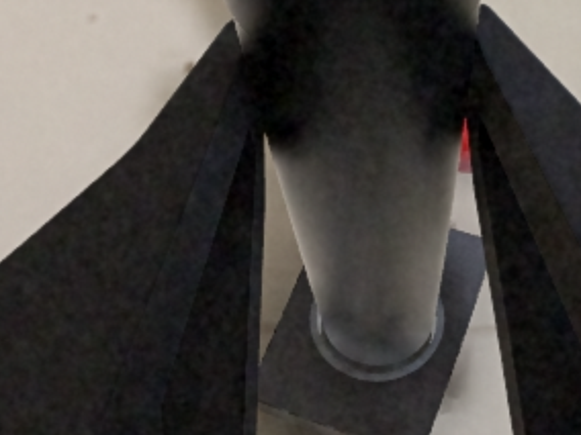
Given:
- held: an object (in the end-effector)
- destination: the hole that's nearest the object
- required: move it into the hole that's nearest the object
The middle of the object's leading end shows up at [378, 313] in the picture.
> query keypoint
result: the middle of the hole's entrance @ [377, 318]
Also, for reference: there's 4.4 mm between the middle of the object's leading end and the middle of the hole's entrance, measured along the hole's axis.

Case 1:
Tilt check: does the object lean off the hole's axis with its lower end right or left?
right
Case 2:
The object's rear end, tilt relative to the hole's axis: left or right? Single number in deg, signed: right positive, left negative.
-2
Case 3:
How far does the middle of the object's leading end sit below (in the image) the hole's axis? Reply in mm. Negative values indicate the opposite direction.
-0.3
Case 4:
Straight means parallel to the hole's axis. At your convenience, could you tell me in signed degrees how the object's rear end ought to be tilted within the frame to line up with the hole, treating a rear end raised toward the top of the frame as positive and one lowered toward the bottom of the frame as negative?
-3°
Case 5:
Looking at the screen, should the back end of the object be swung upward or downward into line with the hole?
downward
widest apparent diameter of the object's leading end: 113 px
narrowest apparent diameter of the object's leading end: 102 px
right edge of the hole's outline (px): [436, 316]
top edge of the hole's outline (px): [376, 264]
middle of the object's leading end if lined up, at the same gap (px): [377, 314]
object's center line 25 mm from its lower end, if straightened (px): [380, 290]
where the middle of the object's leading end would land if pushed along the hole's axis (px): [378, 317]
